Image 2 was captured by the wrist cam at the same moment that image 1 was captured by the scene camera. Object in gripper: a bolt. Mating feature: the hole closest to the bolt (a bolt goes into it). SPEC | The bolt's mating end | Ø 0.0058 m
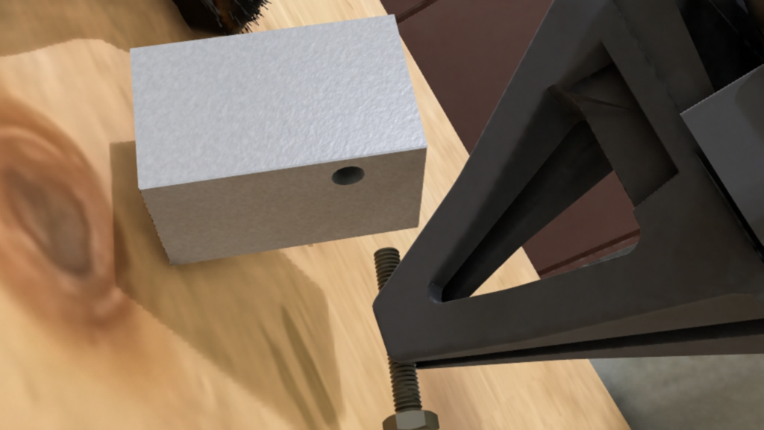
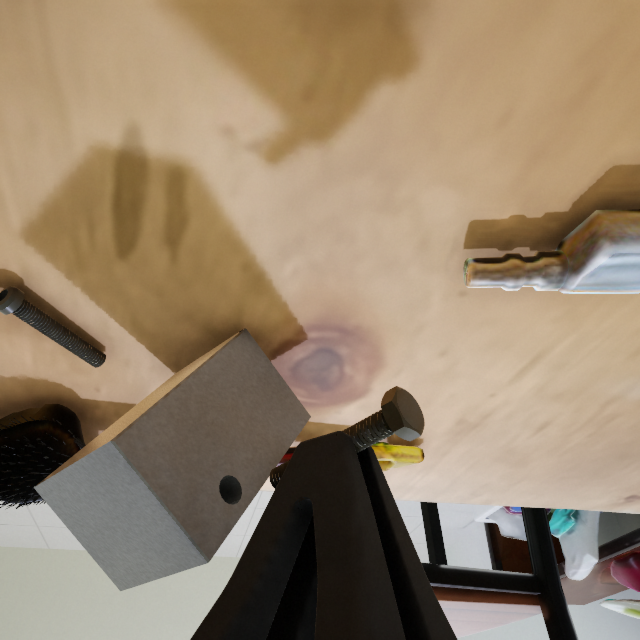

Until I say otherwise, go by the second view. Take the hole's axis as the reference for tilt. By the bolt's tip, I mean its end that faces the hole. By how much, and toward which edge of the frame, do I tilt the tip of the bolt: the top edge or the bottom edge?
4° toward the top edge

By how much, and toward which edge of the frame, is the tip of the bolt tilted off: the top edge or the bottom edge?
4° toward the bottom edge

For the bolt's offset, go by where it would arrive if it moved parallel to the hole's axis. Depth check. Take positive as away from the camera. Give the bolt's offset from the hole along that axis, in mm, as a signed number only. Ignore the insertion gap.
-4

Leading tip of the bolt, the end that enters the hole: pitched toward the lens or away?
Toward the lens

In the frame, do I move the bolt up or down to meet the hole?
up

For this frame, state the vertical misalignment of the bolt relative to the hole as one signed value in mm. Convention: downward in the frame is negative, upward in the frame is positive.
-2 mm

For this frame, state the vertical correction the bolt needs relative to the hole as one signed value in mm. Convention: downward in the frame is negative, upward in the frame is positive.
+2 mm
